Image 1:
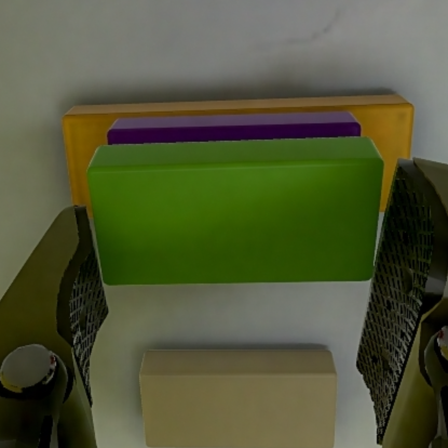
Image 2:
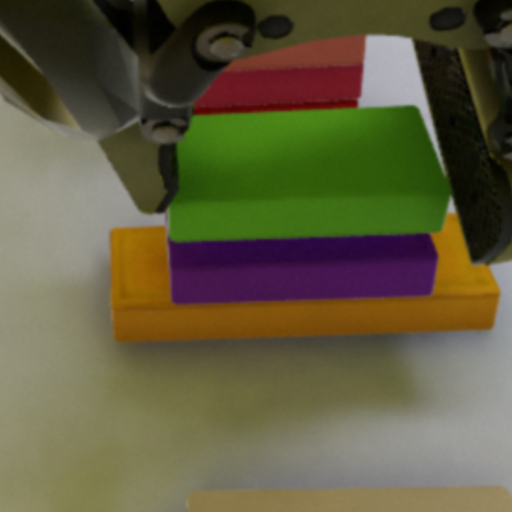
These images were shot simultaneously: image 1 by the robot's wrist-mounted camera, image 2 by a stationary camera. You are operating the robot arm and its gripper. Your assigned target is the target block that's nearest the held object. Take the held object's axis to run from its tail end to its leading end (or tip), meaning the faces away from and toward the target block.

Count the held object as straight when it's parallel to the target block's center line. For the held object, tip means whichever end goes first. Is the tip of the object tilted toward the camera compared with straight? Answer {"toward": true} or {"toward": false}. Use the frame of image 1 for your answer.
{"toward": true}

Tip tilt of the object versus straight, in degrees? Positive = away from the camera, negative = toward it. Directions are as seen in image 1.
-7°

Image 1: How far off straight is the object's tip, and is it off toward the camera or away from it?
7°, toward the camera
